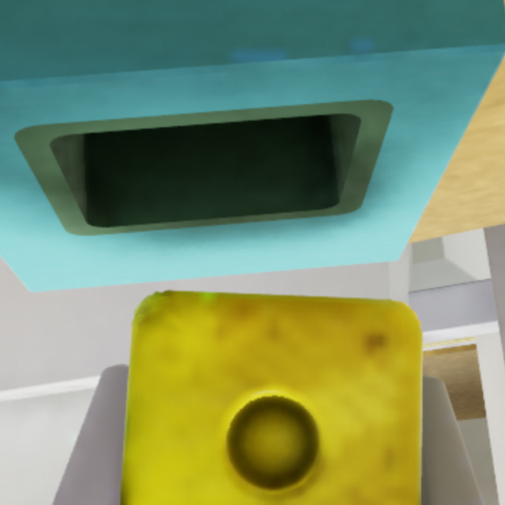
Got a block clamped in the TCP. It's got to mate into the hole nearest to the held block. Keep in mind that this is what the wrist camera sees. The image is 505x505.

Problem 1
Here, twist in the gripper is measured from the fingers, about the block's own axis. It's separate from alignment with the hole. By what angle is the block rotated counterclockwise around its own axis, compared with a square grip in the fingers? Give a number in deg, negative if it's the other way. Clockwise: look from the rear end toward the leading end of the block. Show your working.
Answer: Across its leading end, its midline runs from (150, 303) to (404, 314)
Square in the fingers, that would run from (150, 303) to (403, 314)
So it's rolled about 1° counterclockwise
Final answer: 1
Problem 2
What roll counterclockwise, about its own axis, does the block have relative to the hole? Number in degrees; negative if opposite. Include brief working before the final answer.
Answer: Across its leading end, its midline runs from (150, 303) to (404, 314)
Matched to the hole, that would run from (150, 303) to (403, 314)
So it's rolled about 1° counterclockwise
Final answer: 1
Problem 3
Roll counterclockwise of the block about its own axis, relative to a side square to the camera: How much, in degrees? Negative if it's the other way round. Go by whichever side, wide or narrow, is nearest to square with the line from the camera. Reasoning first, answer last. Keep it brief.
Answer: Across its leading end, its midline runs from (150, 303) to (404, 314)
Square to the camera, that would run from (150, 303) to (404, 314)
So it's rolled about 0°
Final answer: 0
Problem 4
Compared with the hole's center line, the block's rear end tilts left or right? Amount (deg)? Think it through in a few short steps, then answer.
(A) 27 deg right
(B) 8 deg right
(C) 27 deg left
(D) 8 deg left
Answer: Leading end at (277, 309)
20 mm back along its center line: (271, 454)
If it were straight, that would be at (291, 453)
The difference has a component of 19.7 px left
At about 7.35 px/mm, that's 19.7 / 7.35 = 2.7 mm
Its rear end leans asin(2.7 / 20) = 8° that way, so its leading end points right
Final answer: D
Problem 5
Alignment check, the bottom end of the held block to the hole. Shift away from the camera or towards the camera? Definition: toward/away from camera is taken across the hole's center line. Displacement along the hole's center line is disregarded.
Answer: Towards
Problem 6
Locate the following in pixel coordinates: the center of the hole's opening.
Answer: (210, 177)
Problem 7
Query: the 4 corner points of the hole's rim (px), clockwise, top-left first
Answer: (44, 136), (364, 111), (338, 208), (89, 228)
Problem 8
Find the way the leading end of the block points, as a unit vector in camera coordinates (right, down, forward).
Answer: [0.04, -0.98, 0.21]
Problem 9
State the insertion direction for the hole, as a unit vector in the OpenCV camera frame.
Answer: [-0.10, -0.95, 0.30]
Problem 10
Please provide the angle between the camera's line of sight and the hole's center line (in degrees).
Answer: 70 deg
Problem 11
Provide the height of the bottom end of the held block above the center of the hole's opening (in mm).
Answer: 17.8 mm
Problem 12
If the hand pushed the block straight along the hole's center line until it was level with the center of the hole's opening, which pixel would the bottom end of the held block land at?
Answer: (265, 189)
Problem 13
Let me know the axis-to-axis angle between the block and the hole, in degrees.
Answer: 9 deg
